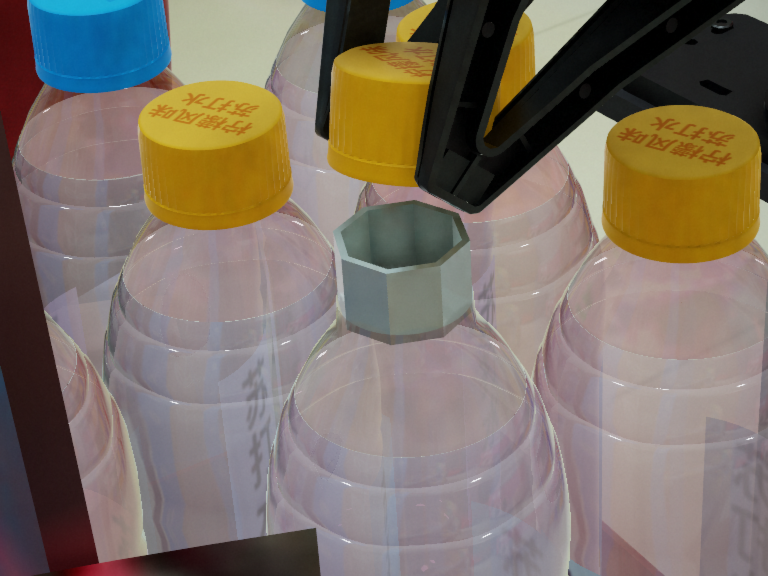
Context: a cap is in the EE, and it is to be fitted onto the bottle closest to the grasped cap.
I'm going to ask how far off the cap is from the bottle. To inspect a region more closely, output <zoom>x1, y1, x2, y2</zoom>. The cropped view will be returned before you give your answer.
<zoom>200, 0, 560, 360</zoom>
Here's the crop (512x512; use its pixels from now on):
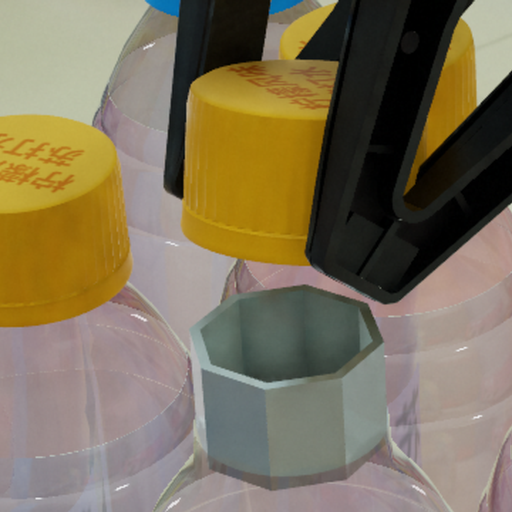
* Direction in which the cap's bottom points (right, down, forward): [-0.03, 0.94, 0.34]
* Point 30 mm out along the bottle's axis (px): (273, 130)
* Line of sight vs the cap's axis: 74 degrees
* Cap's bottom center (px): (303, 229)
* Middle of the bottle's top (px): (285, 335)
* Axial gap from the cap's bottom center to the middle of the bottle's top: 14.5 mm

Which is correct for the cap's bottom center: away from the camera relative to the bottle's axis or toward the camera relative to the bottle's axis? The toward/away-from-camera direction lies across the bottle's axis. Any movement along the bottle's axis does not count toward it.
Away

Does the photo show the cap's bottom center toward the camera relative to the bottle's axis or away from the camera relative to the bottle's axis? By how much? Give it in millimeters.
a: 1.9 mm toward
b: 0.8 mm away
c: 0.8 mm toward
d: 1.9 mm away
d
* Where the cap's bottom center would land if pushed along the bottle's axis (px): (308, 326)
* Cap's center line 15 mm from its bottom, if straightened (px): (297, 125)

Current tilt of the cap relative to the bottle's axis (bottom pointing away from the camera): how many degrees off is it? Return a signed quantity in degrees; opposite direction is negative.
-13

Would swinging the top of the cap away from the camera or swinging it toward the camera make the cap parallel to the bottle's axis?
Toward

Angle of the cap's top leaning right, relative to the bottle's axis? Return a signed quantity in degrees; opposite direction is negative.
5
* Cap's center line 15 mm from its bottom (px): (307, 115)
